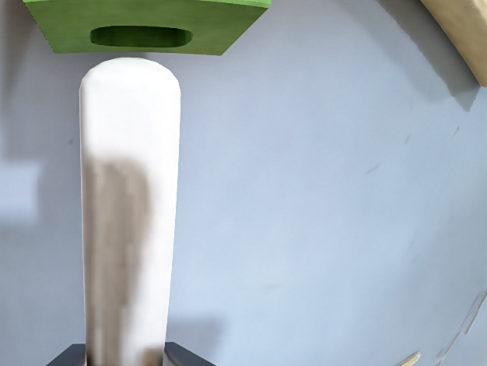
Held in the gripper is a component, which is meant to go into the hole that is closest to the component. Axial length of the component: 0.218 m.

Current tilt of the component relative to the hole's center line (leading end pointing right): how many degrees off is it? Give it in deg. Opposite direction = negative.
1

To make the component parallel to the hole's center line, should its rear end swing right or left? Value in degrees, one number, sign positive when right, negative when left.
1

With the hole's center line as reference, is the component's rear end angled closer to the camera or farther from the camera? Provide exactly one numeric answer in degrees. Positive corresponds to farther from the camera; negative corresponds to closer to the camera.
11
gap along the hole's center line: 5 mm
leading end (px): [129, 57]
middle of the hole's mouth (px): [140, 37]

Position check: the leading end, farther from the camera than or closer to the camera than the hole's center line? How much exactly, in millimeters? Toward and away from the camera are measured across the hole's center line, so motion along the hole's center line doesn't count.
1 mm closer
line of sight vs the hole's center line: 72 degrees
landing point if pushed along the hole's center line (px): [129, 36]

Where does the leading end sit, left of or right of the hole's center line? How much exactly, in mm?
2 mm left

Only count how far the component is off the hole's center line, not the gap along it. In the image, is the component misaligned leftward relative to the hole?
Yes
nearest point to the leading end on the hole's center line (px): [141, 58]
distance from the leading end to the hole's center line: 2 mm
